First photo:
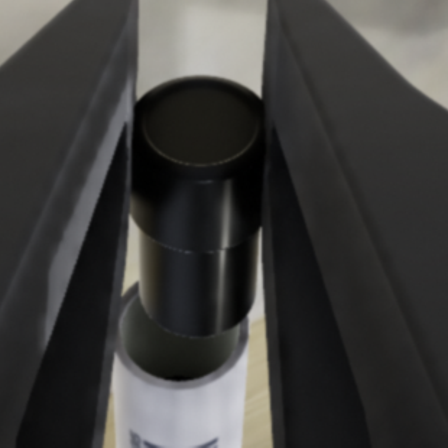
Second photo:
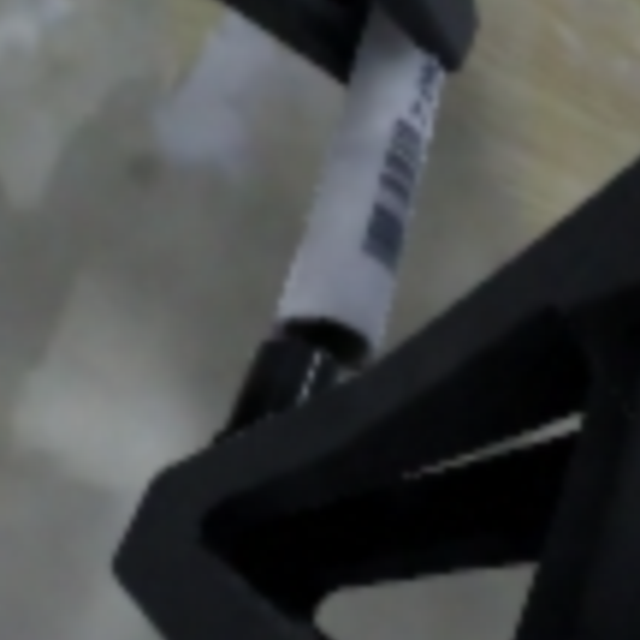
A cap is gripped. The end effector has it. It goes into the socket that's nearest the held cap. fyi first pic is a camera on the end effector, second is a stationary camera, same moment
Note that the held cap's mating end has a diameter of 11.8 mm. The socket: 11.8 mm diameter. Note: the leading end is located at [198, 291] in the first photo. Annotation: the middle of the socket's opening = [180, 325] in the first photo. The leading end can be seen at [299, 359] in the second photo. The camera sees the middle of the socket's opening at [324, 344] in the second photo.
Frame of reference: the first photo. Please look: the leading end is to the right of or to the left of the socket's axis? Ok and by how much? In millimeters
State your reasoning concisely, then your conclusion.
Leading end at [198, 291], socket at [180, 325]
Gap along the axis ≈ 3.0 mm
Pushed straight in, it lands at [197, 308]
Its miss has a component of 17.0 px to the right
Scale that way ≈ 9.82 px/mm
Offset = 17.0 / 9.82 = 1.7 mm
Final answer: right, 1.7 mm
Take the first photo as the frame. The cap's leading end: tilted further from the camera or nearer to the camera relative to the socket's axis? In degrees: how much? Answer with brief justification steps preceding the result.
If it were straight, the cap would be seen about 34° from end-on
It's seen about 38° from end-on
Its back end leans 38 - 34 = 4° further from the camera, so its leading end points nearer to the camera
Final answer: nearer, 4°
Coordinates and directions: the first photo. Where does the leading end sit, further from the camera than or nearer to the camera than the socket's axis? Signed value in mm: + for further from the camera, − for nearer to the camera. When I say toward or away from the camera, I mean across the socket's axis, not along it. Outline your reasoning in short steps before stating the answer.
The first photo: leading end at [198, 291], socket at [180, 325]
The second photo: leading end at [299, 359], socket at [324, 344]
Let g be the gap along the axis, d the offset away from the first photo's camera, and s the offset to the right in the first photo
s ≈ 1.7 mm
In the first photo it looks 3.2 mm out along the axis: 0.54 g + 0.84 d - 0.01 s = 3.2
In the second photo it looks 2.7 mm out along the axis: 0.87 g + 0.33 d - 0.36 s = 2.7
Solving: g = 3.1 mm, d = 1.8 mm
Final answer: 1.8
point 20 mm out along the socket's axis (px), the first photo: [181, 200]
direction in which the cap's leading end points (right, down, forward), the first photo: [-0.03, 0.82, 0.57]
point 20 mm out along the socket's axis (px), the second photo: [283, 482]
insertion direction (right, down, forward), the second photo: [0.31, -0.74, 0.60]
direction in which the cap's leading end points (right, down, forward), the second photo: [0.35, -0.76, 0.55]
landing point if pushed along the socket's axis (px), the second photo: [305, 339]
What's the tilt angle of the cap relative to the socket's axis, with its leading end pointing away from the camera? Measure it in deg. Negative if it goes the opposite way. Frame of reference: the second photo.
-3
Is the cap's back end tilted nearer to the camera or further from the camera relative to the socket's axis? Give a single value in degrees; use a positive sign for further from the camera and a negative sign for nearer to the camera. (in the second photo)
3
